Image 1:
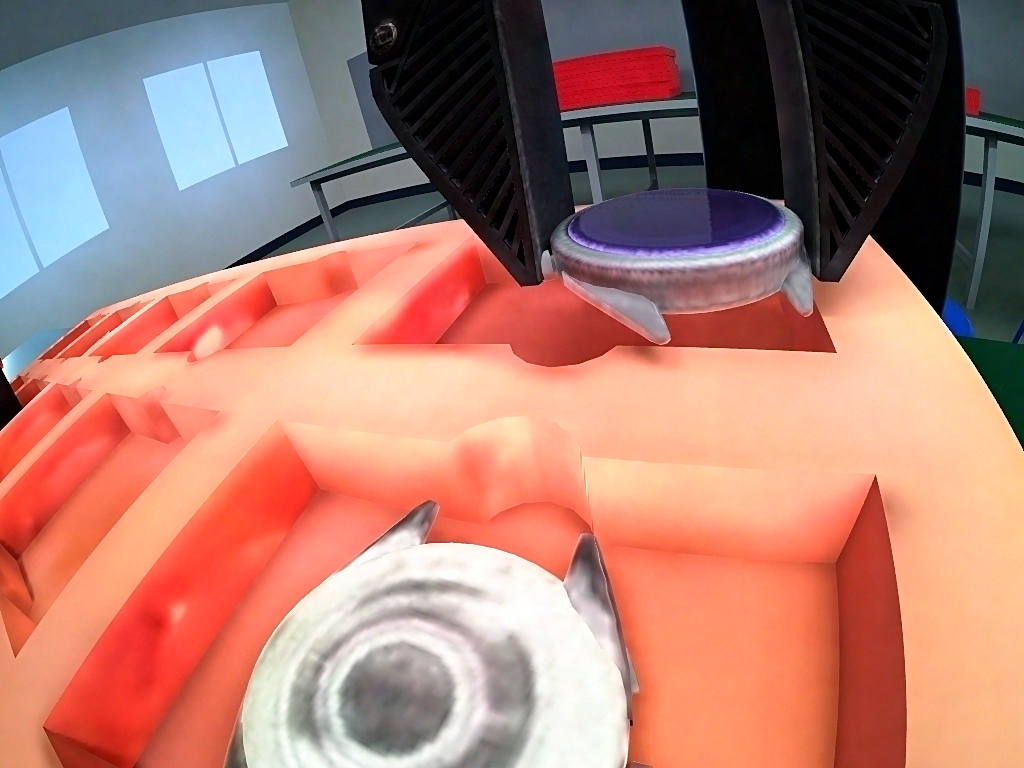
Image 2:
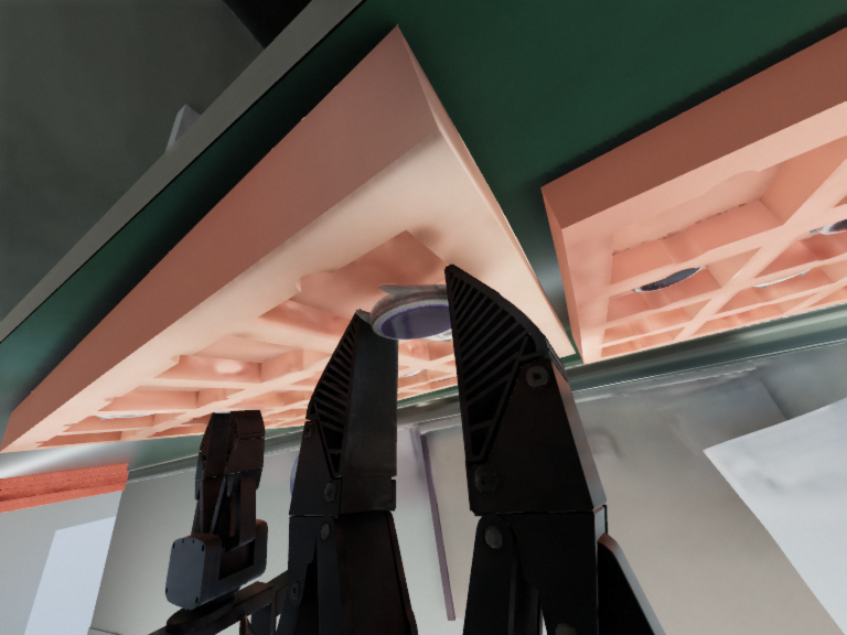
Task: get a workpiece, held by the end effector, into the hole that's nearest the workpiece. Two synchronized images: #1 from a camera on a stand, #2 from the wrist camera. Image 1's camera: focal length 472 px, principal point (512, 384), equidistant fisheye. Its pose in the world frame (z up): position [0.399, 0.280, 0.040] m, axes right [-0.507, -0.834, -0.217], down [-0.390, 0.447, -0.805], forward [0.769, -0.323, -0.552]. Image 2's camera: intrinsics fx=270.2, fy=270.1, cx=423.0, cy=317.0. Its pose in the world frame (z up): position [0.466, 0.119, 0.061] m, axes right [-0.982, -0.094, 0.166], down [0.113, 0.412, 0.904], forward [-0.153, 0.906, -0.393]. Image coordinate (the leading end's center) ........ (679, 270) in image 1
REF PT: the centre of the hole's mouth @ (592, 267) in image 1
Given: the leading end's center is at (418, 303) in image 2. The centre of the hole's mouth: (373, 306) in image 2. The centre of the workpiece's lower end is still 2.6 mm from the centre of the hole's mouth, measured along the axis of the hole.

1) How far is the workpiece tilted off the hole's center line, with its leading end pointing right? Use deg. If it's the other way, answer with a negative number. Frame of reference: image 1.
0.3

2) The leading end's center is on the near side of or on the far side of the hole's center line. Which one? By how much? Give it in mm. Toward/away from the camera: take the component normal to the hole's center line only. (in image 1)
11.7 mm to the near side

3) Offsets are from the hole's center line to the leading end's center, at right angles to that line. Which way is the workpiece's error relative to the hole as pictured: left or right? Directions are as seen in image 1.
Right

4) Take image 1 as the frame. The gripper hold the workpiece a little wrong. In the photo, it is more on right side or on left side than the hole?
Right side

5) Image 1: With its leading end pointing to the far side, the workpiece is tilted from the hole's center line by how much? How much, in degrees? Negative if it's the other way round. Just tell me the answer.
0.3
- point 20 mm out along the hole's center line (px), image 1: (575, 168)
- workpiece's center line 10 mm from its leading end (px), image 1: (675, 214)
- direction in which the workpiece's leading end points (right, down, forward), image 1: [0.22, 0.80, 0.55]
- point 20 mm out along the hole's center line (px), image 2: (377, 349)
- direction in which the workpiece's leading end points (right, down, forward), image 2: [-0.17, -0.91, 0.39]
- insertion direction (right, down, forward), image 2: [-0.17, -0.90, 0.39]
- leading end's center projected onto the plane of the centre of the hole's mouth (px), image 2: (417, 297)
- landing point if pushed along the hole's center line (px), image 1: (680, 284)

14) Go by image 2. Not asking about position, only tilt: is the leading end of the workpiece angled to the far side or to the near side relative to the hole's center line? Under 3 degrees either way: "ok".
ok
